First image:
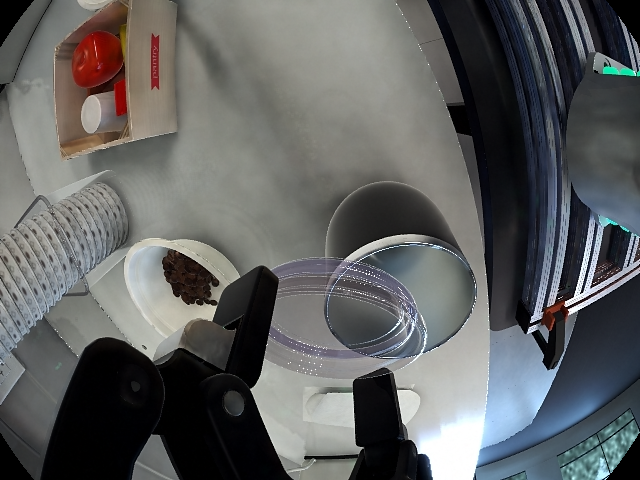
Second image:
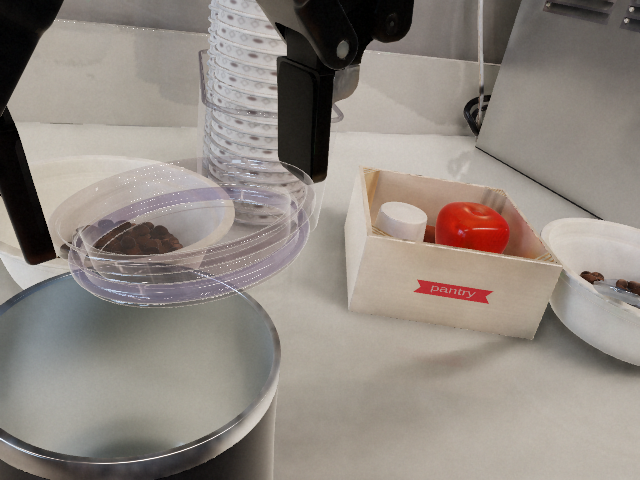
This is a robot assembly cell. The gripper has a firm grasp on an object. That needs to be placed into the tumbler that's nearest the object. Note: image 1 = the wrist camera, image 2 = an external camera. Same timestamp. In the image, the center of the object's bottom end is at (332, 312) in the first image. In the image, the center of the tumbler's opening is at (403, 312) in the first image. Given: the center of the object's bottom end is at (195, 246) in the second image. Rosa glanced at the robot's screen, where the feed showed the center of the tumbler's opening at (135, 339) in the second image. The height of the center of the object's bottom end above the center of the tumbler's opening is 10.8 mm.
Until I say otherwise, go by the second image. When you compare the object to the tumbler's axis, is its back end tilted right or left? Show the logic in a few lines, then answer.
Leading end at (195, 246)
10 mm back along its center line: (190, 218)
If it were straight, that would be at (197, 218)
The difference has a component of 7.2 px left
At about 3.35 px/mm, that's 7.2 / 3.35 = 2.1 mm
Its back end leans asin(2.1 / 10) = 12° that way, so its leading end points right
Answer: Left
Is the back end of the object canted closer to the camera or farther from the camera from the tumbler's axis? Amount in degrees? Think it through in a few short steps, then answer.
If it were straight, the object would be seen about 60° from end-on
It's seen about 64° from end-on
Its back end leans 64 - 60 = 4° farther from the camera, so its leading end points closer to the camera
Answer: 4 degrees farther
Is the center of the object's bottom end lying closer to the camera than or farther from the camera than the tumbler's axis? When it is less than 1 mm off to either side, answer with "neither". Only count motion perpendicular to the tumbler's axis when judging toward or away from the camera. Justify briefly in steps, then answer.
The second image: leading end at (195, 246), tumbler at (135, 339)
The first image: leading end at (332, 312), tumbler at (403, 312)
Let g be the gap along the axis, d the offset away from the second image's camera, and s the offset to the right in the second image
s ≈ 15.8 mm
In the second image it looks 27.7 mm out along the axis: 0.77 g + 0.64 d - 0.04 s = 27.7
In the first image it looks -29.8 mm across the axis (right is positive): -1.0 d + 0.09 s = -29.8
Solving: g = 10.8 mm, d = 31.2 mm
Answer: Farther
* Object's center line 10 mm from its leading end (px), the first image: (329, 332)
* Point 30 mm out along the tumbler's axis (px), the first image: (411, 361)
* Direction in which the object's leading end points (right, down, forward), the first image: [0.13, -0.65, 0.75]
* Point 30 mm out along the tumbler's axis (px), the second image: (135, 242)
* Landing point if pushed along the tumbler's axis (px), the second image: (193, 275)
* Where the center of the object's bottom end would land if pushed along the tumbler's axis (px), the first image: (334, 297)
